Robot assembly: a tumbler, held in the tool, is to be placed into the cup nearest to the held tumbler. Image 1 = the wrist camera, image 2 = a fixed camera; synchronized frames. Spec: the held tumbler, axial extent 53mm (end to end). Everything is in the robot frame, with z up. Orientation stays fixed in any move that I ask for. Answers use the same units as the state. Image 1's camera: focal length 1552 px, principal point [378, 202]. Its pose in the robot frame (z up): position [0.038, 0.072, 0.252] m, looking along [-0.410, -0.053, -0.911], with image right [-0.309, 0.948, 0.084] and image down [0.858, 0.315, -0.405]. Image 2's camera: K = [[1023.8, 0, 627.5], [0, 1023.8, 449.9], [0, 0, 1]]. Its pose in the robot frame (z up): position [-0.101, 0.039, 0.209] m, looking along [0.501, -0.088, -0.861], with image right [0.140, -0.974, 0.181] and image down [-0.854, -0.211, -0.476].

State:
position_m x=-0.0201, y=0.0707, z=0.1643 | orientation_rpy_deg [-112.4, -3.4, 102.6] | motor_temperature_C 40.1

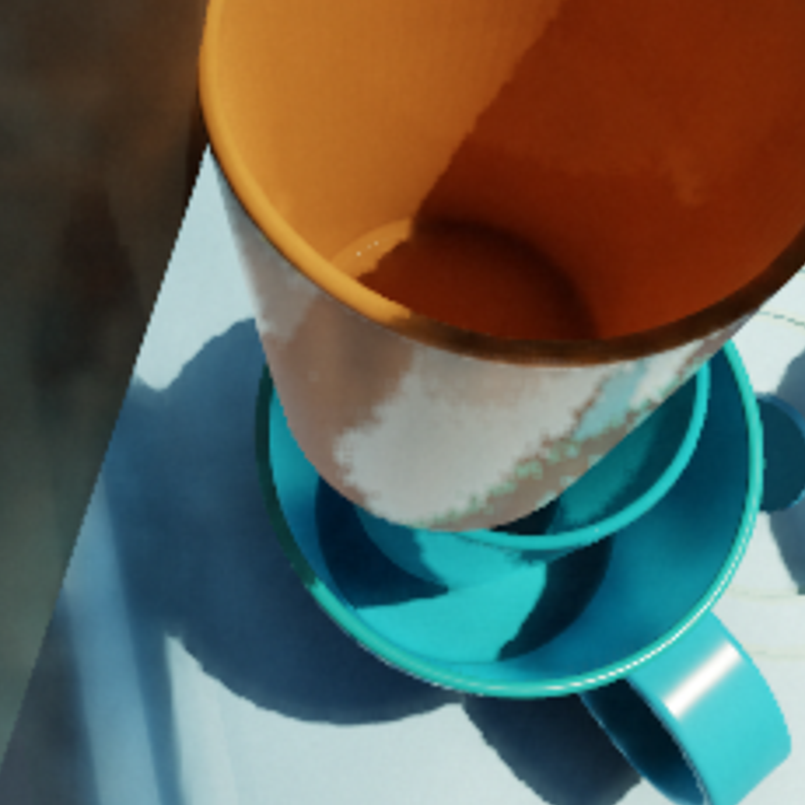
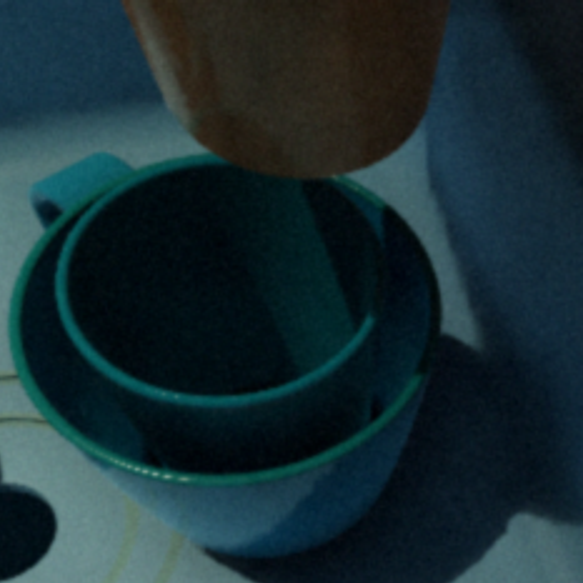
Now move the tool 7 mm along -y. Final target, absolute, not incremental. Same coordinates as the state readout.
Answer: x=-0.0201, y=0.0637, z=0.1643

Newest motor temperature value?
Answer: 40.1 C
